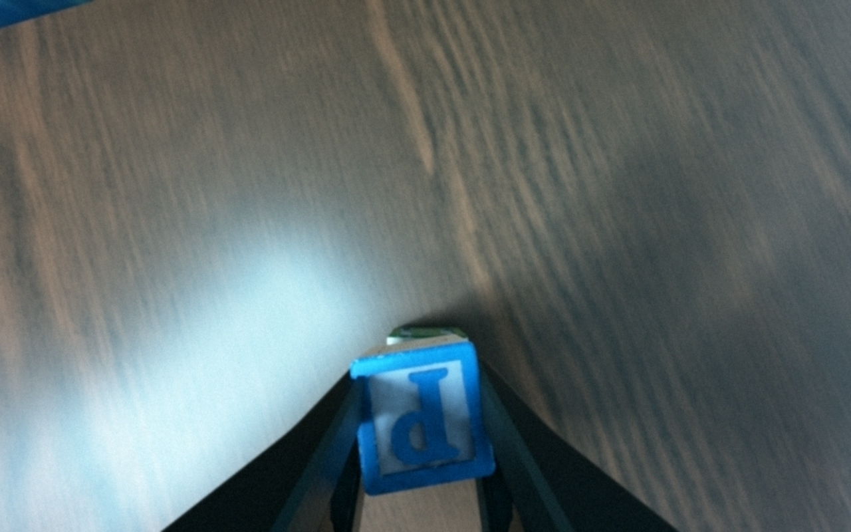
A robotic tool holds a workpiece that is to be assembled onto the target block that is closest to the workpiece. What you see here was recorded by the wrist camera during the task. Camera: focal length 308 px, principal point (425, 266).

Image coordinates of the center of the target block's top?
(427, 377)
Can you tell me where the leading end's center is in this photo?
(420, 386)
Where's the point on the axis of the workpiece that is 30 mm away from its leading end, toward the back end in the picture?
(421, 416)
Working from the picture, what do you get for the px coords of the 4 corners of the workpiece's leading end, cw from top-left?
(369, 347), (458, 333), (474, 428), (380, 444)
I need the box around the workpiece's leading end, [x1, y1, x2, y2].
[369, 333, 474, 444]
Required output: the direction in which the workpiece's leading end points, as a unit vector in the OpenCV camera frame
[-0.02, 0.16, 0.99]
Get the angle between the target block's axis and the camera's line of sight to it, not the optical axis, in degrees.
14.5°
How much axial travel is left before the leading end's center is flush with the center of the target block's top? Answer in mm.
Unclear from nearly end-on: probably 3 to 16 mm. A side view would settle it.
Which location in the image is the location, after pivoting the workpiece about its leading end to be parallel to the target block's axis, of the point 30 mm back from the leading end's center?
(421, 424)
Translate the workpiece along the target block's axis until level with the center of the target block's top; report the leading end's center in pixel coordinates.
(420, 377)
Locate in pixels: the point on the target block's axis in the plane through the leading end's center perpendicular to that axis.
(428, 387)
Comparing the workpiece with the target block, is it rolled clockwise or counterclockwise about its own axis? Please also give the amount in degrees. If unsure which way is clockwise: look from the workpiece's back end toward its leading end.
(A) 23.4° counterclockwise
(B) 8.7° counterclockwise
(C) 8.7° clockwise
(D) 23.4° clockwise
B
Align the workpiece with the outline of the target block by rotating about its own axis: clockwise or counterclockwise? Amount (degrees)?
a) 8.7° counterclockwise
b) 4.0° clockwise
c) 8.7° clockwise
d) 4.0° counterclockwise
c
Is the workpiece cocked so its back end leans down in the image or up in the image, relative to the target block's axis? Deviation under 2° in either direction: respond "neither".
Up
